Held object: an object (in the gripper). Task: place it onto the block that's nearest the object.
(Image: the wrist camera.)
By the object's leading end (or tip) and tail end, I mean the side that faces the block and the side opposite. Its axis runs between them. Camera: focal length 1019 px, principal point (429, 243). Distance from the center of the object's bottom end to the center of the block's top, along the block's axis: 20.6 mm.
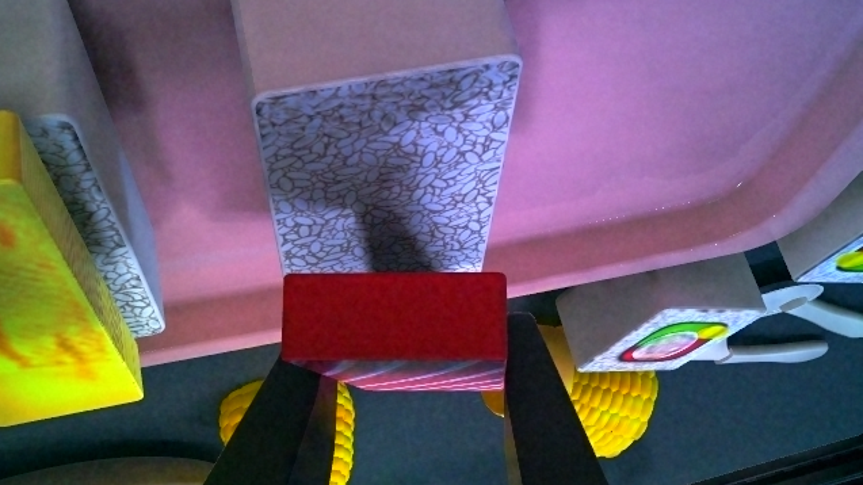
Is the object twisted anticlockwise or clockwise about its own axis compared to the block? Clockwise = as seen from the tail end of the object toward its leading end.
Anticlockwise
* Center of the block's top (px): (388, 207)
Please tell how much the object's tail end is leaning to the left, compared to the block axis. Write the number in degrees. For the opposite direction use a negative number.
14.1
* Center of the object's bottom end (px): (417, 312)
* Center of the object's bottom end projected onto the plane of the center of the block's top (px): (388, 192)
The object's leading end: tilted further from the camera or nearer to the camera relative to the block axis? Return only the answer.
Nearer
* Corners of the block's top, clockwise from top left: (244, 97), (530, 51), (482, 279), (288, 316)
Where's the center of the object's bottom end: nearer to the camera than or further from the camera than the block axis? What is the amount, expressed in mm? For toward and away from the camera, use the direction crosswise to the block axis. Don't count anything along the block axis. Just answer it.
5 mm nearer
